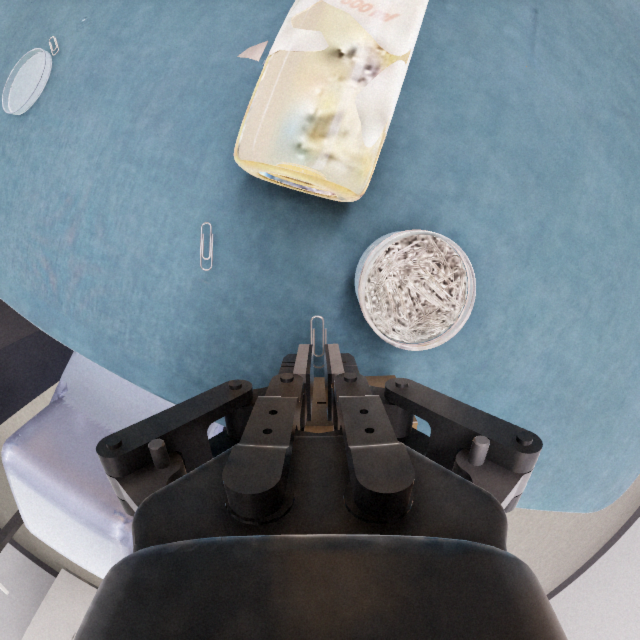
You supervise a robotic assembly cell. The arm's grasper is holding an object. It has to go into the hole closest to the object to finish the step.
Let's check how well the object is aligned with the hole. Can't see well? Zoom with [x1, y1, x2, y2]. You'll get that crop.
[260, 300, 390, 430]
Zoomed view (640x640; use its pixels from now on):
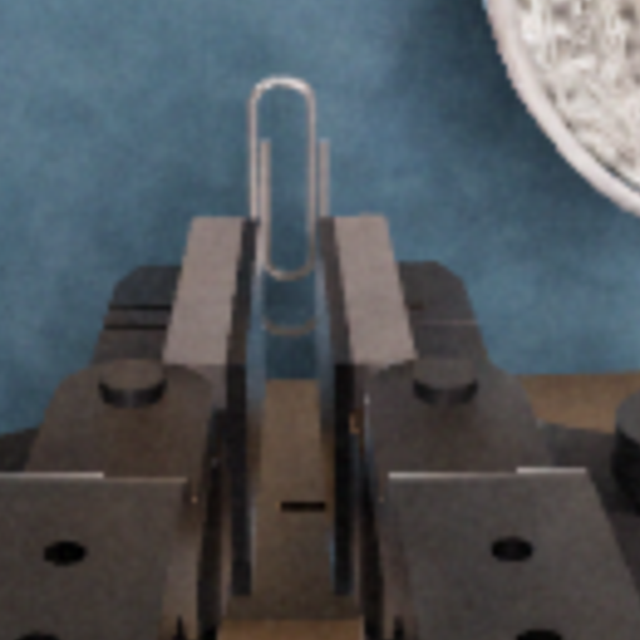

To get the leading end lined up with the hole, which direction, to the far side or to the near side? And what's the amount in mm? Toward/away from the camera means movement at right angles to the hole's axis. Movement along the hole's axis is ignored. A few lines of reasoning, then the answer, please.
Leading end at (290, 335), hole at (316, 506)
Gap along the axis ≈ 20.4 mm
Pushed straight in, it lands at (293, 504)
Its miss has a component of 2.2 px to the far side
Scale that way ≈ 4.7 px/mm
Offset = 2.2 / 4.7 = 0.5 mm
Final answer: 0.5 mm to the near side

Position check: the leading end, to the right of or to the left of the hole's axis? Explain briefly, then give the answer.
Leading end at (290, 335), hole at (316, 506)
Gap along the axis ≈ 20.4 mm
Pushed straight in, it lands at (293, 504)
Its miss has a component of 23.3 px left
Scale that way ≈ 9.2 px/mm
Offset = 23.3 / 9.2 = 2.5 mm
Final answer: Left
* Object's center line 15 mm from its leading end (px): (288, 204)
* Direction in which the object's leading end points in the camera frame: [0.01, 0.94, 0.35]
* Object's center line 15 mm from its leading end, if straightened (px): (287, 199)
